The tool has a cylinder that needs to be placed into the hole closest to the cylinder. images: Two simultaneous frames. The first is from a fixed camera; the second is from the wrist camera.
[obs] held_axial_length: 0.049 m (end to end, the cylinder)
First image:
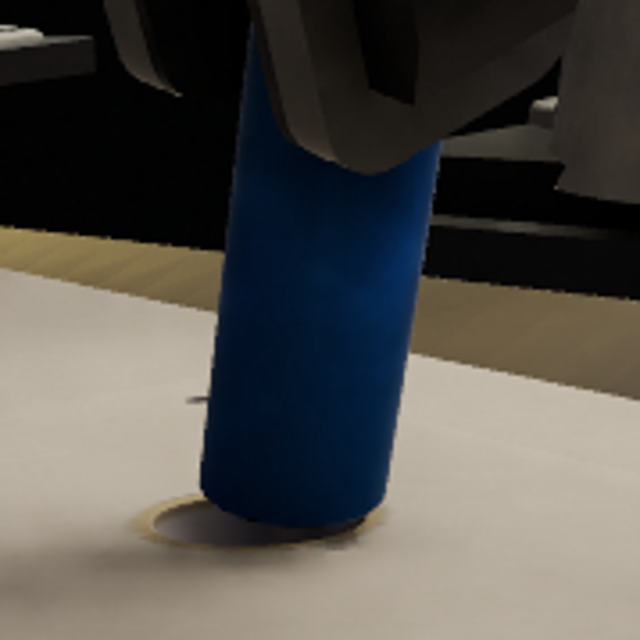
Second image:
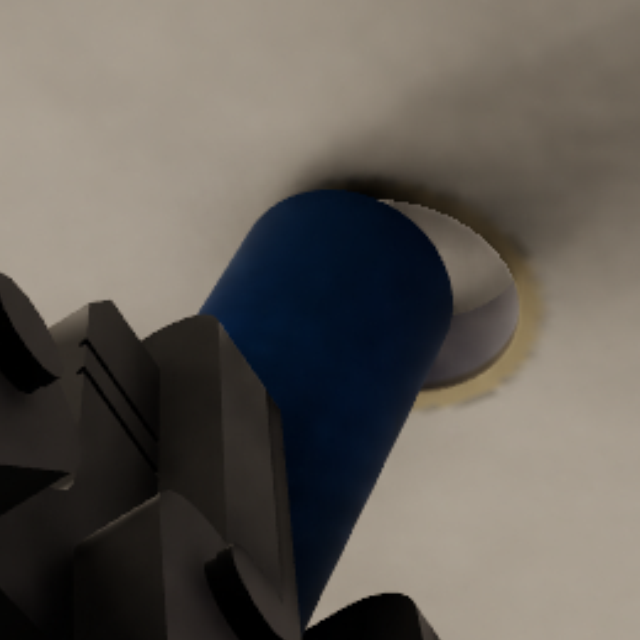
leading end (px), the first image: [291, 494]
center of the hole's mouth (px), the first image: [257, 517]
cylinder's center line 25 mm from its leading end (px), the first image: [330, 195]
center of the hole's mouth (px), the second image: [391, 299]
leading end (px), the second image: [346, 284]
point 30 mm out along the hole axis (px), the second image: [326, 612]
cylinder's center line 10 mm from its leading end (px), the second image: [305, 360]
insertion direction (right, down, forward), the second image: [0.22, -0.57, 0.79]
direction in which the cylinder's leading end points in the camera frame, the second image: [0.35, -0.42, 0.84]
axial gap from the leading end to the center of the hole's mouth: 0.28 cm
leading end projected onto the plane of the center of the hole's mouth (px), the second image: [352, 259]
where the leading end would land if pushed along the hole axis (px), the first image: [291, 526]
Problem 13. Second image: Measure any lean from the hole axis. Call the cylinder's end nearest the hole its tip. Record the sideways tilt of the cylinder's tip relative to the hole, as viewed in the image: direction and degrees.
Right, 9°
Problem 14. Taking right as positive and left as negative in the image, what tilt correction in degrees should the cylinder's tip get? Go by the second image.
-9°
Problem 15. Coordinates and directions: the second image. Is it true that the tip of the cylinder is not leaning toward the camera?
Yes
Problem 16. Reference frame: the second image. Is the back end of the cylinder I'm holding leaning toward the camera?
Yes.
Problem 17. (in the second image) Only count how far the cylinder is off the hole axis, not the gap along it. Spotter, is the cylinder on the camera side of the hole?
Yes
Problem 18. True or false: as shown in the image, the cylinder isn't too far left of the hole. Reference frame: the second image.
False
